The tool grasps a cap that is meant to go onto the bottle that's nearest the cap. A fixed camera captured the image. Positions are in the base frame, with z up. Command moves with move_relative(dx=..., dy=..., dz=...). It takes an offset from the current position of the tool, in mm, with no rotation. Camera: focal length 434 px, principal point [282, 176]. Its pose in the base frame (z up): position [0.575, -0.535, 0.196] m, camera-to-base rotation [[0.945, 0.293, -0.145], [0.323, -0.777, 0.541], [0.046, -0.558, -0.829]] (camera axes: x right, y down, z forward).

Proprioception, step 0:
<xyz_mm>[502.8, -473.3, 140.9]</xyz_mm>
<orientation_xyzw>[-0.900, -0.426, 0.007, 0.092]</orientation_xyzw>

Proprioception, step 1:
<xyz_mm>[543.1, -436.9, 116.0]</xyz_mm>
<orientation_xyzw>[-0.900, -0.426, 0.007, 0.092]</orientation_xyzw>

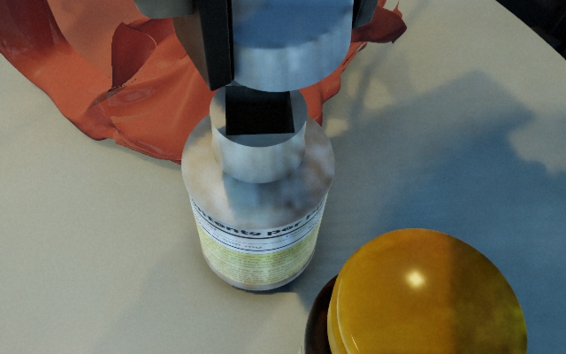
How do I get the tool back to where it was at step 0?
move_relative(dx=-40.3, dy=-36.4, dz=24.9)
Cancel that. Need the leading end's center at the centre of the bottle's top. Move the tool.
move_relative(dx=-3.4, dy=-9.3, dz=-21.7)
